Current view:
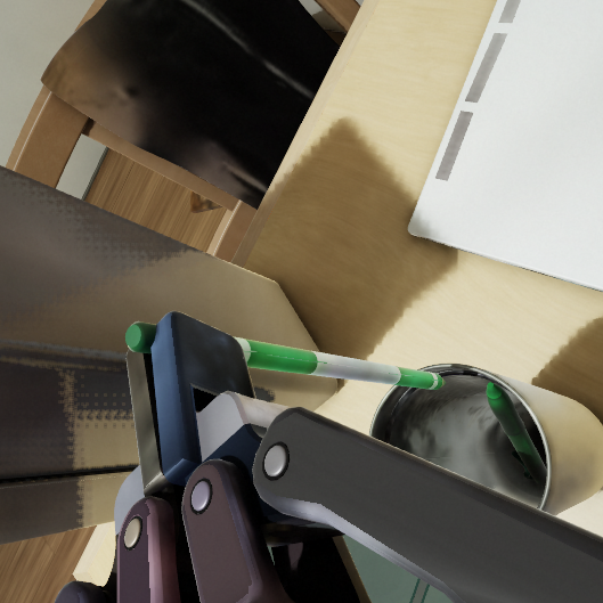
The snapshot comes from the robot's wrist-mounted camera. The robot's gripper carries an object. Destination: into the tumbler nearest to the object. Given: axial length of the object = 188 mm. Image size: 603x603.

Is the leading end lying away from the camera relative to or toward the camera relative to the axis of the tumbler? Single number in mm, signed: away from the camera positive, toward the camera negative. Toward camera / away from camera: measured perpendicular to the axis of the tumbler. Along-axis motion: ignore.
3.1
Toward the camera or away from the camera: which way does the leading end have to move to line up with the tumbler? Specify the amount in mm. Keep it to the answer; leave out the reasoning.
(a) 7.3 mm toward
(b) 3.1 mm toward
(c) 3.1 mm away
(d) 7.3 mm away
b
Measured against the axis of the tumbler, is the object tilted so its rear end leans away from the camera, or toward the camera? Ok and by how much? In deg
0°
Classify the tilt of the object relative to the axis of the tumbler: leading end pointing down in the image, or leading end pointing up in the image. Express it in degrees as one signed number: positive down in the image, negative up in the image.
-1
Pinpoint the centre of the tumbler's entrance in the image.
(451,455)
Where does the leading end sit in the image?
(444,382)
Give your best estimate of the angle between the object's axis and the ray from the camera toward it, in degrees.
20°
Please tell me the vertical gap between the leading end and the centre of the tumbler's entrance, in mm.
0.2 mm
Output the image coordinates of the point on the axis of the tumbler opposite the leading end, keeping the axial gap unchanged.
(451,455)
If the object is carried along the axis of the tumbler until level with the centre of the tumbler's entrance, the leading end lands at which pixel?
(444,382)
